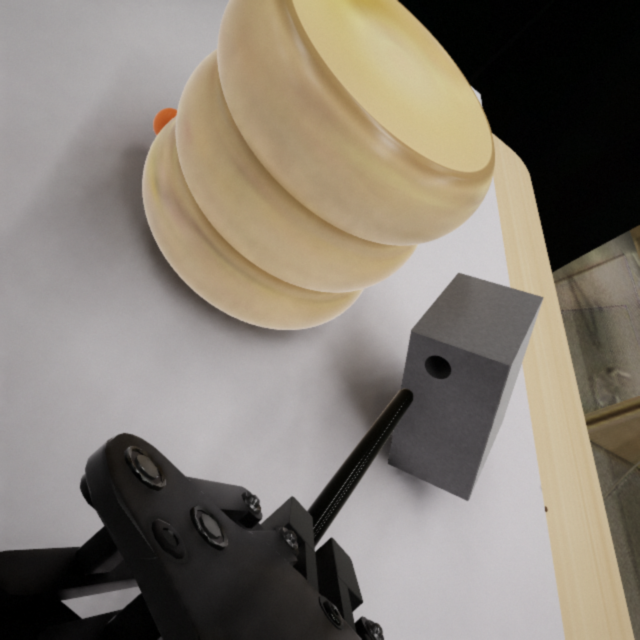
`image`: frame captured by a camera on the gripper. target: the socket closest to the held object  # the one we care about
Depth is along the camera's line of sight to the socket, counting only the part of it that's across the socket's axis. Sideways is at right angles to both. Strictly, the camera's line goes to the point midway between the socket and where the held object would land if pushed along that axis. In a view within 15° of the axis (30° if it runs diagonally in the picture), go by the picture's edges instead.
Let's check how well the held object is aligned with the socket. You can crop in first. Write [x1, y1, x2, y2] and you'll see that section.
[360, 350, 480, 470]
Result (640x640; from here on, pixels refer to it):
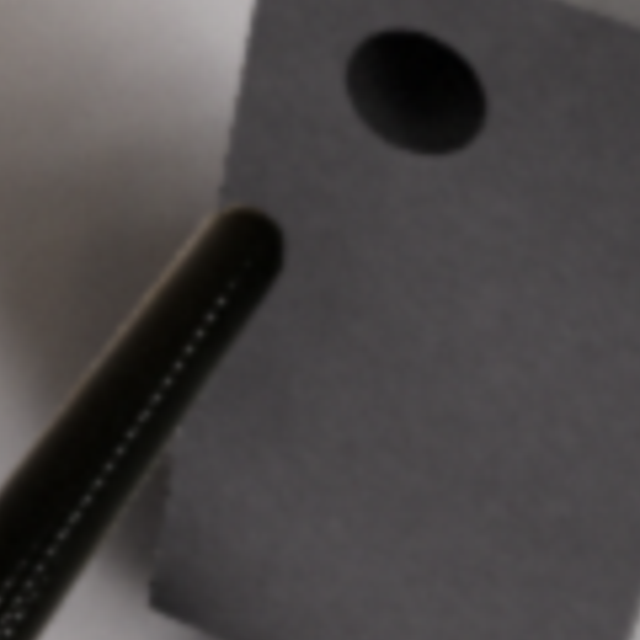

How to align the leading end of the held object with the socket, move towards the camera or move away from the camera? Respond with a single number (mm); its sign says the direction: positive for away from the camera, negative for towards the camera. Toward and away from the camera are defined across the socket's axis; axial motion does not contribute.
-4

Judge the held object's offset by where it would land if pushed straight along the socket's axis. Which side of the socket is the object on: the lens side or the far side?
the far side

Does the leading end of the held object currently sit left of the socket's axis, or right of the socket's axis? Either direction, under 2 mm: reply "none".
Left

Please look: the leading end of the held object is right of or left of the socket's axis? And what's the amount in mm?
3 mm left

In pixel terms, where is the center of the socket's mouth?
(415,93)

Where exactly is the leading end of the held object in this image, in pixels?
(258,225)

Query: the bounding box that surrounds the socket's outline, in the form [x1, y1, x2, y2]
[345, 29, 486, 155]

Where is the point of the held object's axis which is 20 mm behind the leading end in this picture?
(126,412)

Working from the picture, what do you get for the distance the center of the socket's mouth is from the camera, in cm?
19.2 cm

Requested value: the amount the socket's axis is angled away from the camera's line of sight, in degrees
38

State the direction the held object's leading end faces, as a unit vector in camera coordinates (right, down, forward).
[0.51, -0.44, 0.74]

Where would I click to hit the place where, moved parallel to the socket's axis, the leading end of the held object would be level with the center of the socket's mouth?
(347,98)

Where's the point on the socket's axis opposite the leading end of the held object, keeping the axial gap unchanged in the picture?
(328,221)

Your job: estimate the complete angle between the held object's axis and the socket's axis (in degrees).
1
